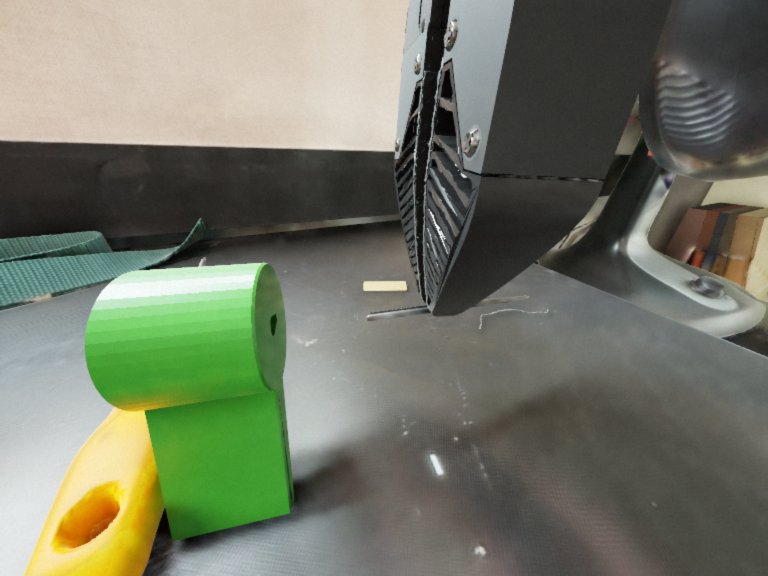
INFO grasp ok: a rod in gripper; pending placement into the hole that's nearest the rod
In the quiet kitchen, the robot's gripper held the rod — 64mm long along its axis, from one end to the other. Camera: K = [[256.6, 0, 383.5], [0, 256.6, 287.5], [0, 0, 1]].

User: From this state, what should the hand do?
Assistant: Shift the rod 12 mm towards the camera. Then guide it straight in.
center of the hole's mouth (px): [274, 324]
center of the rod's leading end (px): [366, 317]
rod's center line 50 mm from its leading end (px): [494, 300]
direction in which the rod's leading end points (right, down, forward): [-0.98, 0.11, -0.17]
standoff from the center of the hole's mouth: 28 mm
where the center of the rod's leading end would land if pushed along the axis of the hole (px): [283, 326]
